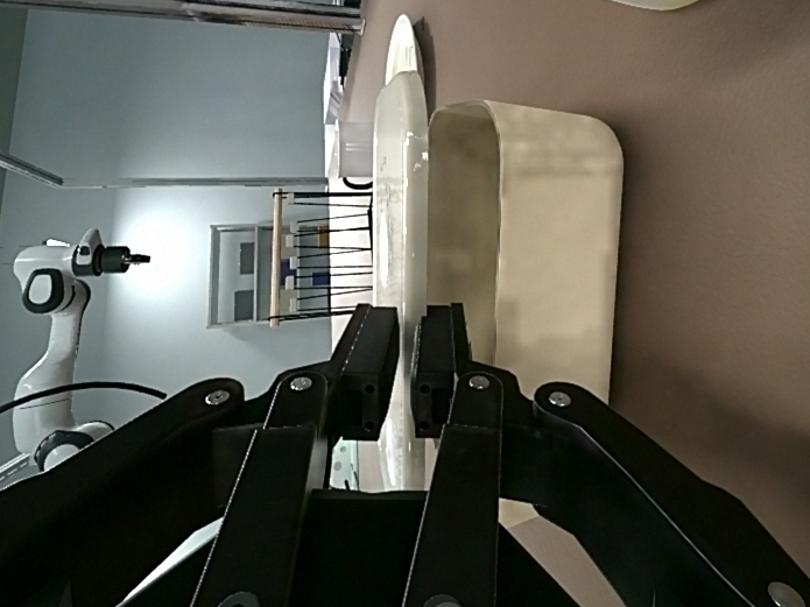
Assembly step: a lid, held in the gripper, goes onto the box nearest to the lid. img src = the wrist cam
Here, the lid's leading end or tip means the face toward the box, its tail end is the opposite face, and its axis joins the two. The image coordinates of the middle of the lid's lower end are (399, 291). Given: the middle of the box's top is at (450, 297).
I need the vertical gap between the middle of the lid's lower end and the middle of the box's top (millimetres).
26.8 mm

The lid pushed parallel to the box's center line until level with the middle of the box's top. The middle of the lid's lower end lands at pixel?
(452, 287)

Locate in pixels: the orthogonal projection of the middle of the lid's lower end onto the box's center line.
(398, 301)

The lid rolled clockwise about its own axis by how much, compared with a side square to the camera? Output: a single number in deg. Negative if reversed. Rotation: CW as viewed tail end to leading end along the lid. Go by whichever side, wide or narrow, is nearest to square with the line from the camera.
18

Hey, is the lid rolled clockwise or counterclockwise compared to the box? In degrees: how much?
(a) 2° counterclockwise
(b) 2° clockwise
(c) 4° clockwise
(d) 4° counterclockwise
a

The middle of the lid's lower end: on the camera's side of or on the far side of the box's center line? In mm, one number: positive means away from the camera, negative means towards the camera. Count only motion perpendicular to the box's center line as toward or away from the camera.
-5.2

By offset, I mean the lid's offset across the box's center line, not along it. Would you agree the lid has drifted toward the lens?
Yes

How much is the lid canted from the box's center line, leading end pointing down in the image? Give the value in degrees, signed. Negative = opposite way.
1

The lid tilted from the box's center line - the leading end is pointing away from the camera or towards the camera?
Towards

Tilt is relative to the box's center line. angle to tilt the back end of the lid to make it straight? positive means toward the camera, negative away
+3°
